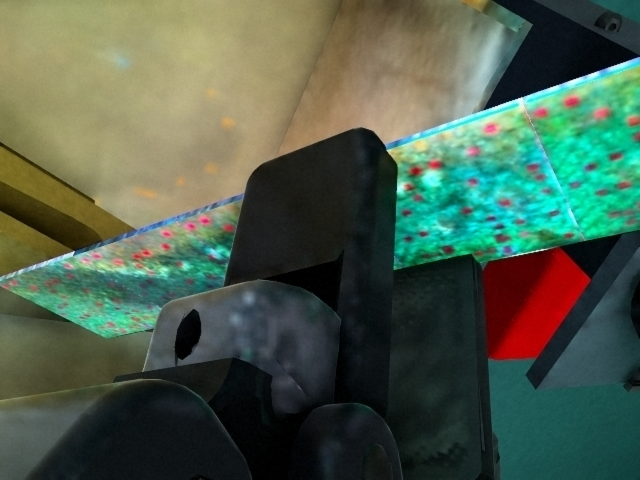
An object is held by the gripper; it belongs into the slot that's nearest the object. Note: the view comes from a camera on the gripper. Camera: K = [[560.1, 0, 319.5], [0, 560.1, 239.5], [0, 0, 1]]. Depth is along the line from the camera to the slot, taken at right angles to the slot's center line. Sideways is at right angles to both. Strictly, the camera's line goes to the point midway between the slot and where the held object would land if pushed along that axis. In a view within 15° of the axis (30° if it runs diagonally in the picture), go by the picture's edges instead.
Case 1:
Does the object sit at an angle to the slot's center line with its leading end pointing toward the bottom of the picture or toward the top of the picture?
up
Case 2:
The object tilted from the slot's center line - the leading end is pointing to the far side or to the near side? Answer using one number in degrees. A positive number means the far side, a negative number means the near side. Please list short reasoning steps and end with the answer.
Leading end at [62, 308]
50 mm back along its center line: [215, 267]
If it were straight, that would be at [198, 264]
The difference has a component of 15.5 px to the far side
At about 3.97 px/mm, that's 15.5 / 3.97 = 3.9 mm
Its back end leans asin(3.9 / 50) = 4° that way, so its leading end points to the near side
Answer: -4
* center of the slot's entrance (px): [33, 211]
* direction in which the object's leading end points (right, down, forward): [-0.83, 0.22, 0.51]
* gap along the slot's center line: 1.6 mm
